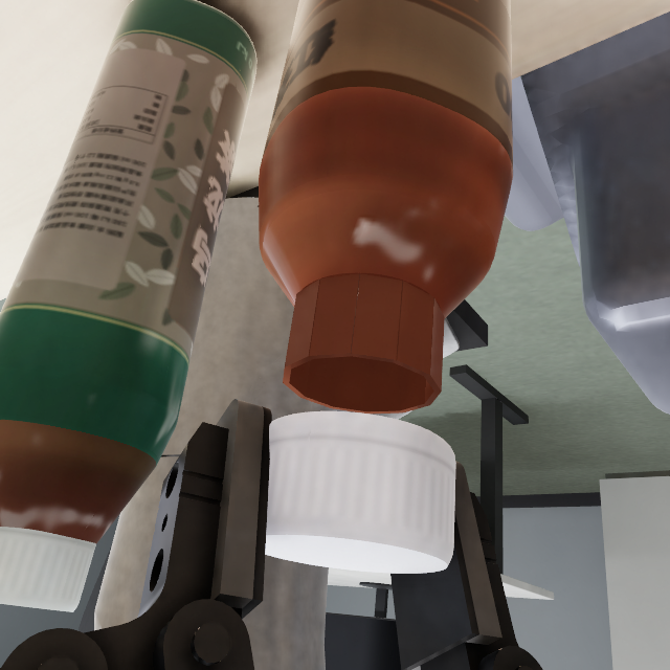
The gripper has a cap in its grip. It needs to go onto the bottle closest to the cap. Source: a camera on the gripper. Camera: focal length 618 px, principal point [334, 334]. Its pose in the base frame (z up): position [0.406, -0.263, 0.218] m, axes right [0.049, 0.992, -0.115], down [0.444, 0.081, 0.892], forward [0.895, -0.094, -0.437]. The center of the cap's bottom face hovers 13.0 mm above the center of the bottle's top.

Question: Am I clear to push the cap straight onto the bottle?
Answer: No. Shift the cap 1.7 mm farther from the camera. Then push it straight on.

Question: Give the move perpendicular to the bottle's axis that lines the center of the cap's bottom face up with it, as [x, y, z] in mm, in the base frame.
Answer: [1.6, -0.4, 0.0]

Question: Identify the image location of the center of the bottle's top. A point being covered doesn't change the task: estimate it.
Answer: [360, 386]

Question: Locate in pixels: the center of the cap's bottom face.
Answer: [355, 445]

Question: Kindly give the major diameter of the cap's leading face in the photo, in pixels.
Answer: 197

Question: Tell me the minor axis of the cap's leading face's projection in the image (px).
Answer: 61

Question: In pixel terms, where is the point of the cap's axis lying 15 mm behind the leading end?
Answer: [347, 523]

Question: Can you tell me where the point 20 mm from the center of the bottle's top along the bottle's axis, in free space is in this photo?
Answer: [350, 482]

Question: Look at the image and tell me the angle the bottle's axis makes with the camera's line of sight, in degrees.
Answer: 68.6

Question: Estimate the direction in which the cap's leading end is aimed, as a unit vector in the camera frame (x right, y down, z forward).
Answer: [0.11, -0.88, 0.46]

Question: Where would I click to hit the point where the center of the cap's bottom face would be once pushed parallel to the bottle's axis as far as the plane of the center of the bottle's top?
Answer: [361, 384]

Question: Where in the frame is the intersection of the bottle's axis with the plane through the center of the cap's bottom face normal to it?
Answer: [353, 447]

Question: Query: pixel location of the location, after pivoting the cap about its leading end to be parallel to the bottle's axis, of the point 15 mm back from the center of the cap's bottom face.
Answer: [347, 523]
